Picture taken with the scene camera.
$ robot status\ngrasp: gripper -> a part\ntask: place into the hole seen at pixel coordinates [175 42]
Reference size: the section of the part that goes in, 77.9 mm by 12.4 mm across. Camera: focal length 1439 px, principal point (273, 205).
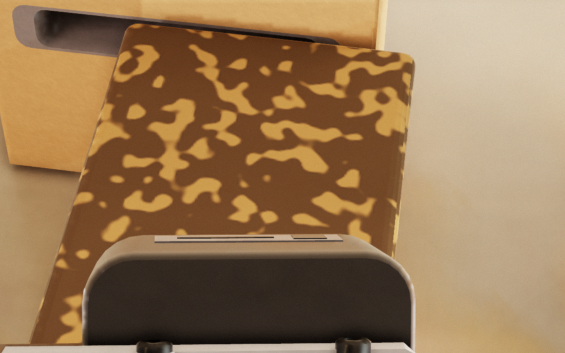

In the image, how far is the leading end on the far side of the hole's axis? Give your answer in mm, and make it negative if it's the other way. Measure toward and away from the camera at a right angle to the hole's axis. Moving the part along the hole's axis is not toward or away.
-11.4
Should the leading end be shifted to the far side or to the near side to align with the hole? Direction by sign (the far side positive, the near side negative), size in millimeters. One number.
11.4
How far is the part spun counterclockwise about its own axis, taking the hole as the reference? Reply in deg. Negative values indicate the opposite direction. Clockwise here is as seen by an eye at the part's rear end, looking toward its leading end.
-1
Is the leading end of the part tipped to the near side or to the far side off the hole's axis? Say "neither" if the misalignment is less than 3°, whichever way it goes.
neither
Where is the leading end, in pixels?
(270, 48)
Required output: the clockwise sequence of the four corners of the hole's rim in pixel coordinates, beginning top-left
(31, 8), (320, 39), (318, 77), (37, 46)
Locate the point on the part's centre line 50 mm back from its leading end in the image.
(241, 188)
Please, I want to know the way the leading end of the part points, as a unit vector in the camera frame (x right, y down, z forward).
[0.14, -0.75, 0.64]
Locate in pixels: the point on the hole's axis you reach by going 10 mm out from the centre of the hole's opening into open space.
(168, 67)
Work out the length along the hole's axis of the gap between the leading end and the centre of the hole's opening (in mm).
4.6 mm
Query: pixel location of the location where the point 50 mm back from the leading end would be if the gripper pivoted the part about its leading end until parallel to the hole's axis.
(239, 186)
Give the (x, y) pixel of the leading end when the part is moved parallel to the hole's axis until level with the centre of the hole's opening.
(273, 37)
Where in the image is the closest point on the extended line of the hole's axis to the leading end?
(172, 54)
